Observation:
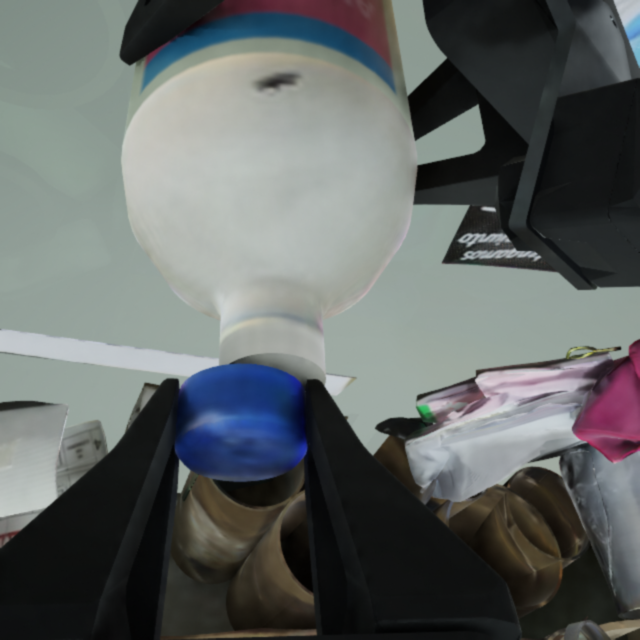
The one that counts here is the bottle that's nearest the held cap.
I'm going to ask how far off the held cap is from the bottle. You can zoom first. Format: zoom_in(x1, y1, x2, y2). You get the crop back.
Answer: zoom_in(80, 250, 400, 570)
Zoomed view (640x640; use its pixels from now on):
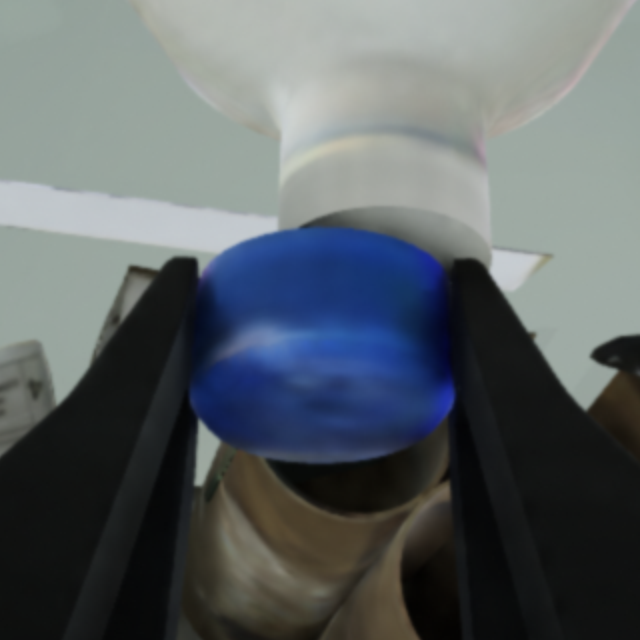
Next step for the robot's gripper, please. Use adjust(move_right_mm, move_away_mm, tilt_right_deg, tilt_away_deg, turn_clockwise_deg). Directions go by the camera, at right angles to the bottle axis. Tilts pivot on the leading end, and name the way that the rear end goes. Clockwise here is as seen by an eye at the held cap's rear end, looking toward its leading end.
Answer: adjust(6.6, -2.9, 0, 0, 0)
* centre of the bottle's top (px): x=384, y=263
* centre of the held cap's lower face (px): x=325, y=292
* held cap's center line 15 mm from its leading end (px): x=322, y=415
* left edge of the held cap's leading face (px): x=198, y=292
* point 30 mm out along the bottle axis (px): x=386, y=522
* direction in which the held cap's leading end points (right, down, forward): [-0.04, -0.82, 0.57]
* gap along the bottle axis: 2 mm
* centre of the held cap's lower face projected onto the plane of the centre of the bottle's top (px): x=325, y=276
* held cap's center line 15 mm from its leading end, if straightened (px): x=323, y=415
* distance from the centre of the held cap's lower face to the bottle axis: 7 mm
